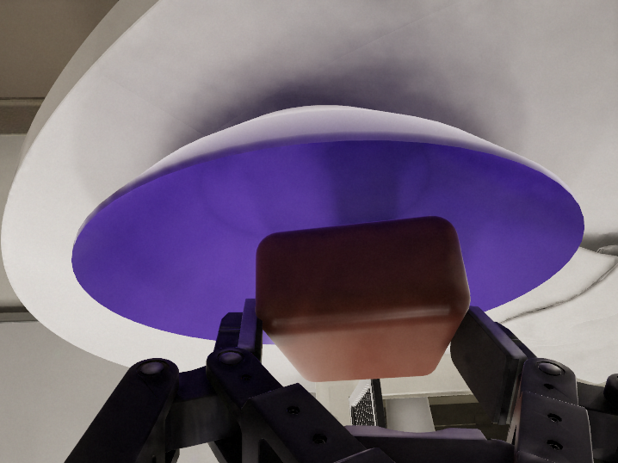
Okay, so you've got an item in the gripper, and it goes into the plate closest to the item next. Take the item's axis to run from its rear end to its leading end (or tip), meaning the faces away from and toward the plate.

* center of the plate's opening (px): (321, 285)
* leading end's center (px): (357, 274)
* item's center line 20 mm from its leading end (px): (362, 321)
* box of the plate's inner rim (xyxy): [78, 141, 577, 341]
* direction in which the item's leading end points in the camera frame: [-0.03, -0.90, 0.44]
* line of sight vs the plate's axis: 69.2°
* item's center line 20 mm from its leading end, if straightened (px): (362, 321)
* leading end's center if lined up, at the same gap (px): (321, 286)
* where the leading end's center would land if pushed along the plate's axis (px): (357, 272)

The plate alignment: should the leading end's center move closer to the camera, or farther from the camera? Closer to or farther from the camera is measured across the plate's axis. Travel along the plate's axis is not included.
farther

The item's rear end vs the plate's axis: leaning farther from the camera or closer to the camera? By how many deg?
0.4° closer
